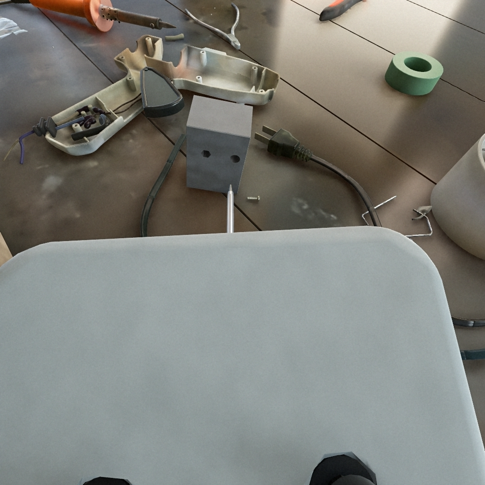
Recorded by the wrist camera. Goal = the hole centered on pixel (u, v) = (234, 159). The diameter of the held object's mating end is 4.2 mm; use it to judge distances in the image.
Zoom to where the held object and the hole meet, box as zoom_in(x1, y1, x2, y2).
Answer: zoom_in(190, 130, 290, 230)
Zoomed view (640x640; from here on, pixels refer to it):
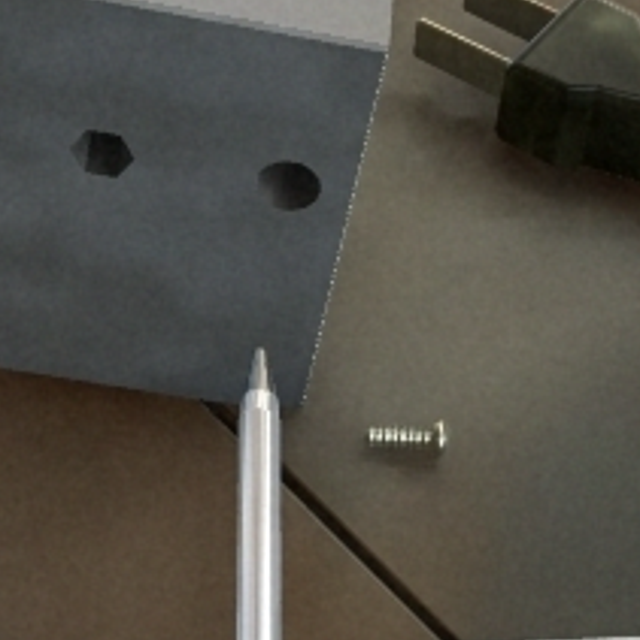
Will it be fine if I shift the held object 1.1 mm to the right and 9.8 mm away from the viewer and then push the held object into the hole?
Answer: Not yet. That move goes the wrong way. Tilt the held object's back end 5 deg to the left, pivoting on its leading end. Shift the held object 1.1 mm to the right and 9.8 mm toward the viewer. Then push it straight in.
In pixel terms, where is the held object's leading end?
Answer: (259, 350)
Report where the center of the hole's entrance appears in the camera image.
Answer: (288, 186)
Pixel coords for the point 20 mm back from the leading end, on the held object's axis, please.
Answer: (259, 503)
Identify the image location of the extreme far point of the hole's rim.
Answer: (285, 210)
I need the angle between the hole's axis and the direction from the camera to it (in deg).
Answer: 44
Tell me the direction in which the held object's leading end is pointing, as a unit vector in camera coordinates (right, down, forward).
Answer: [-0.02, -0.87, 0.49]
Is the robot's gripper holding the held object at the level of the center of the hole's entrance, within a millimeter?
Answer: no
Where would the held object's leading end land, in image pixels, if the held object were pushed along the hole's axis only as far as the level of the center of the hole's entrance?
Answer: (270, 250)
